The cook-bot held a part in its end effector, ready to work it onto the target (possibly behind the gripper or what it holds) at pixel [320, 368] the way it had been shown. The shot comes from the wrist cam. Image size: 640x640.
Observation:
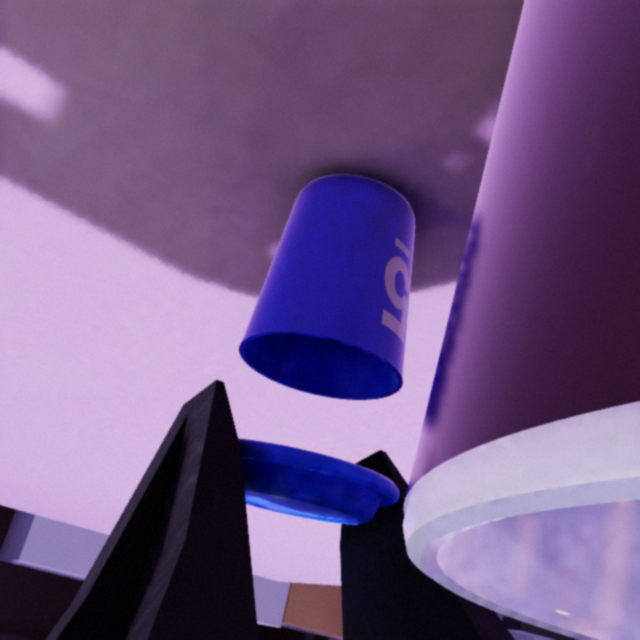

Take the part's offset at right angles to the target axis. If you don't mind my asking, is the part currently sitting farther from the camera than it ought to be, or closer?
farther
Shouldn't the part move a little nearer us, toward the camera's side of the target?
Yes
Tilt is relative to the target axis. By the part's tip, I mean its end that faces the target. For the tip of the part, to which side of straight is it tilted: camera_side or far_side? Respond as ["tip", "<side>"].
["tip", "camera_side"]
